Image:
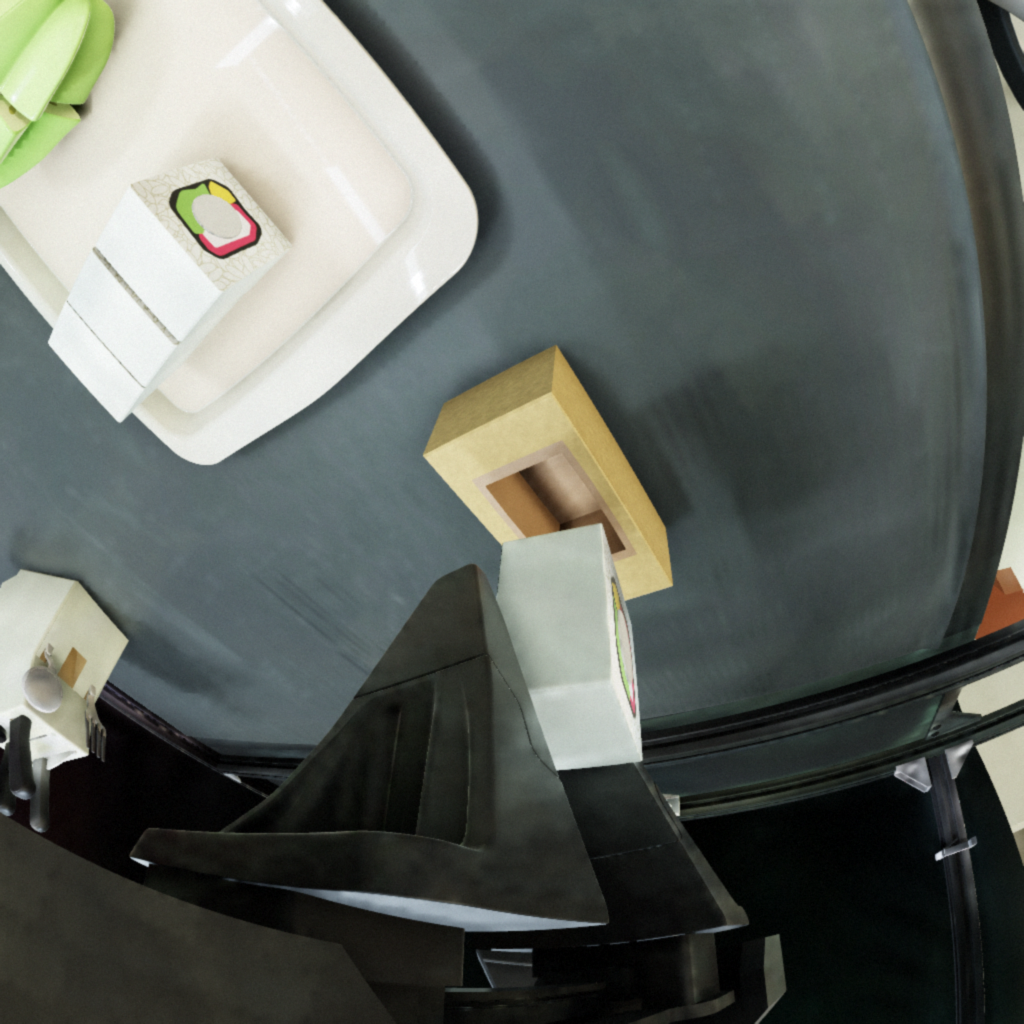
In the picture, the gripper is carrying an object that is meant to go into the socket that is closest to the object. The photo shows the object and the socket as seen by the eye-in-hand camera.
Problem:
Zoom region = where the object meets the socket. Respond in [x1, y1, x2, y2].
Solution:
[250, 250, 760, 760]
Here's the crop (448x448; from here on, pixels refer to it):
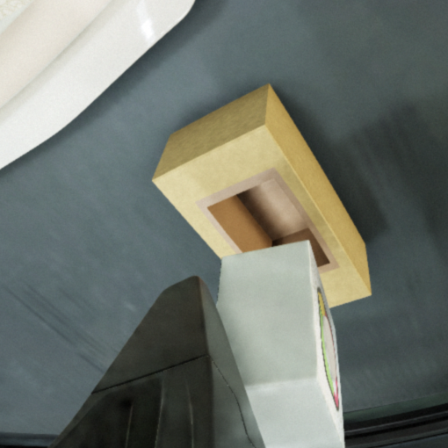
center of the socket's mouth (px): (271, 236)

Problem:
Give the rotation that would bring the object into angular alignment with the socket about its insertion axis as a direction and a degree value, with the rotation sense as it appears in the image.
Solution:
anticlockwise 14 deg

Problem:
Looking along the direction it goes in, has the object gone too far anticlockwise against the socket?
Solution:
No

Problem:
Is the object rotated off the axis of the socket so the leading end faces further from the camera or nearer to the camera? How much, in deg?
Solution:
1° further

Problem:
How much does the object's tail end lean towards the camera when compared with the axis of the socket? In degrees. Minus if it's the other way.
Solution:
1
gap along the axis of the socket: 34 mm

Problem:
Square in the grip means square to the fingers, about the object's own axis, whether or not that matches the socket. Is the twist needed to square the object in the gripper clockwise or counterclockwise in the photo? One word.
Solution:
counterclockwise
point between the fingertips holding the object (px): (238, 331)
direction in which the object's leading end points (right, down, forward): [0.06, -0.67, 0.74]

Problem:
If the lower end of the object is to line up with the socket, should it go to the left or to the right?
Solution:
left
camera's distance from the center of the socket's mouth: 15.2 cm

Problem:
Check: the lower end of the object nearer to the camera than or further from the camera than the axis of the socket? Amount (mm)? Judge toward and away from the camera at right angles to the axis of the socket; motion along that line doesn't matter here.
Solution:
11 mm nearer

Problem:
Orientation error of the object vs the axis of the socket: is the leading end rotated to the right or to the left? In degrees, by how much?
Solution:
3° left
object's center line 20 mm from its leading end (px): (284, 360)
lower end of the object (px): (283, 295)

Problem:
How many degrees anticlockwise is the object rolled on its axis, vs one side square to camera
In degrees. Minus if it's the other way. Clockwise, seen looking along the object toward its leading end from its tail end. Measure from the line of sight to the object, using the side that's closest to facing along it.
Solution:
13
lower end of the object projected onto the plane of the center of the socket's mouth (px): (286, 212)
